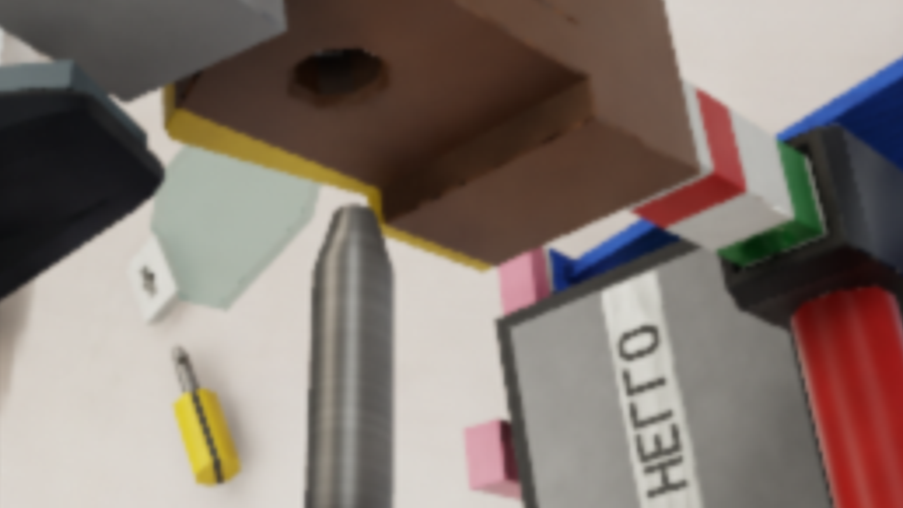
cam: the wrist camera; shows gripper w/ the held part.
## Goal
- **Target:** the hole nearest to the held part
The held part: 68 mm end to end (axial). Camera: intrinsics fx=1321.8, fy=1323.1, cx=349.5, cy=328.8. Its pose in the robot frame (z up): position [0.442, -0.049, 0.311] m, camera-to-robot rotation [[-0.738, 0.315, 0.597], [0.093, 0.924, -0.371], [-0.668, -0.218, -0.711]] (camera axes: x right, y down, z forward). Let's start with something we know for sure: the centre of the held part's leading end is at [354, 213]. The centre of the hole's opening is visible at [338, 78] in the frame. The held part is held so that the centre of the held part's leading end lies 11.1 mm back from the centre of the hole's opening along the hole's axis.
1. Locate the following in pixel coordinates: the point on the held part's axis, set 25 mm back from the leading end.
[349, 487]
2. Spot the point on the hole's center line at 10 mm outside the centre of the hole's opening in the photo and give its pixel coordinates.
[349, 179]
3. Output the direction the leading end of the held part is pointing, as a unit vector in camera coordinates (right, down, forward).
[0.02, -0.90, 0.44]
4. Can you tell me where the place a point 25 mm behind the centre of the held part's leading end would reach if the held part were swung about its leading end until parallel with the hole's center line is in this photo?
[385, 492]
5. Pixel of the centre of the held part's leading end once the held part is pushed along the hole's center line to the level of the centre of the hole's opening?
[342, 102]
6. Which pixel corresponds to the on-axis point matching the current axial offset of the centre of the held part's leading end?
[350, 191]
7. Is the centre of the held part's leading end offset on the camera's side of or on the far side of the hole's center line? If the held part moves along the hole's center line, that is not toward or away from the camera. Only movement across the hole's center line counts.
Far side
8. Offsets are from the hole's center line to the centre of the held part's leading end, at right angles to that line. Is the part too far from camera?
Yes
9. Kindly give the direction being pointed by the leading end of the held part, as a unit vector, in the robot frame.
[-0.04, -0.99, -0.13]
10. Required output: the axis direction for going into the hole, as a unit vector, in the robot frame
[0.00, -1.00, 0.00]
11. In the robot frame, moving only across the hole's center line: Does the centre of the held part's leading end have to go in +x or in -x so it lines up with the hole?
-x
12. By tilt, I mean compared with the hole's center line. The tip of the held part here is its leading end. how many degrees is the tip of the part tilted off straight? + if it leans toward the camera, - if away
-4°
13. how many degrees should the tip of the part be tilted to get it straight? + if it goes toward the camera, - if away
+4°
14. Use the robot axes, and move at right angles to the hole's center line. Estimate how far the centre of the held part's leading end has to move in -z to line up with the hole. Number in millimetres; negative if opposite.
-3.2
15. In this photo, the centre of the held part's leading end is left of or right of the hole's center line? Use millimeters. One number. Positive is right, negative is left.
+0.2
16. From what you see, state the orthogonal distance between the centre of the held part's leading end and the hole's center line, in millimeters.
4.0 mm
